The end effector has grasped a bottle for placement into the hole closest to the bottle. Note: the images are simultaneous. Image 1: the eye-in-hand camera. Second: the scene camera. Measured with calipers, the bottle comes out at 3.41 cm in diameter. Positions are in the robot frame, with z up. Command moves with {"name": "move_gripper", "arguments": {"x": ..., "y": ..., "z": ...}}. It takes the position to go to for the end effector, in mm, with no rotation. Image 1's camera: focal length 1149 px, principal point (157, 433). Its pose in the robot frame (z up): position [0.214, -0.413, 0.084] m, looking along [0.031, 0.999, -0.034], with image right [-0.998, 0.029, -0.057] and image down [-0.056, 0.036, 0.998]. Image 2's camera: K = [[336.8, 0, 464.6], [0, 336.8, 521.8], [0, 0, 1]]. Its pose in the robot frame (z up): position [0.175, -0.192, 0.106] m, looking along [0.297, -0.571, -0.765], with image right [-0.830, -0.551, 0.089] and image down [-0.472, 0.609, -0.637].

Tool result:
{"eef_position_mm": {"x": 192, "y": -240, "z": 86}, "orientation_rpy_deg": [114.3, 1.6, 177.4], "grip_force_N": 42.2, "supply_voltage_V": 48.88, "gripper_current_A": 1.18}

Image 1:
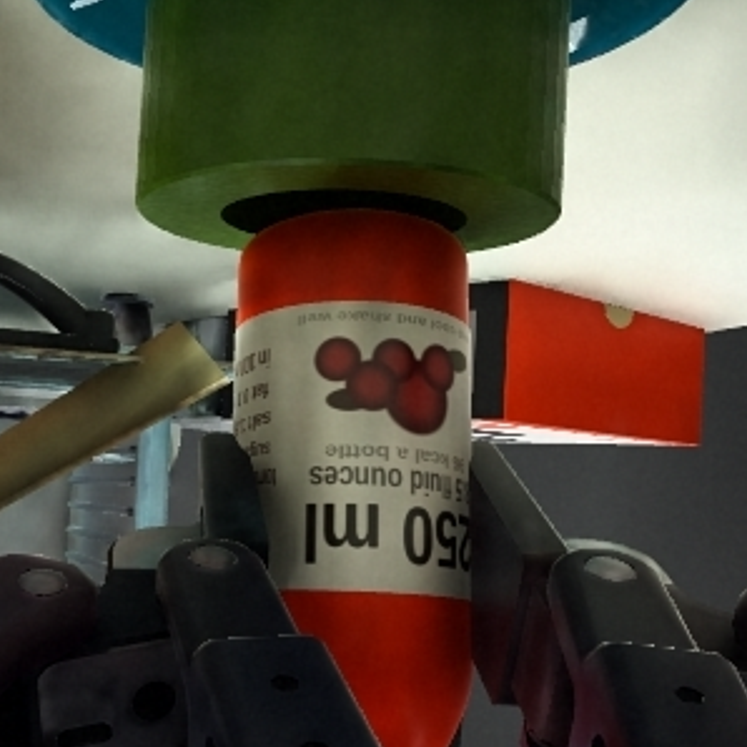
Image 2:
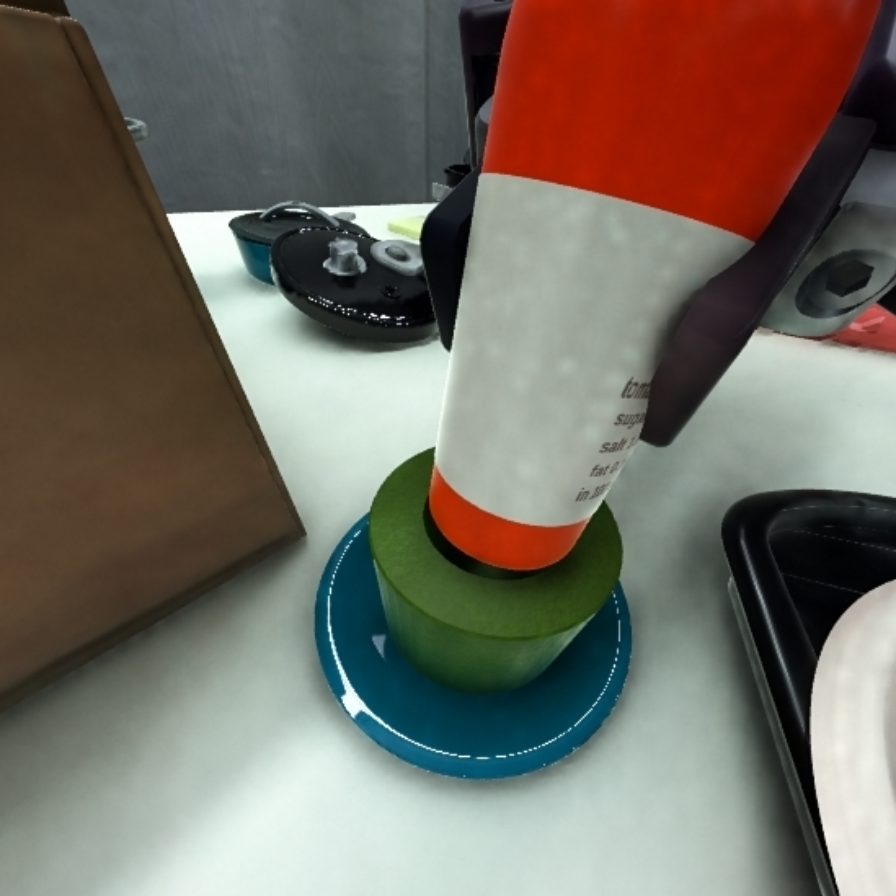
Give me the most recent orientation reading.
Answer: [114.3, 1.6, 177.4]

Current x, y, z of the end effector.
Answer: {"x": 192, "y": -240, "z": 86}

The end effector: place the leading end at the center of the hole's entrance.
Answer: {"name": "move_gripper", "arguments": {"x": 194, "y": -243, "z": 83}}
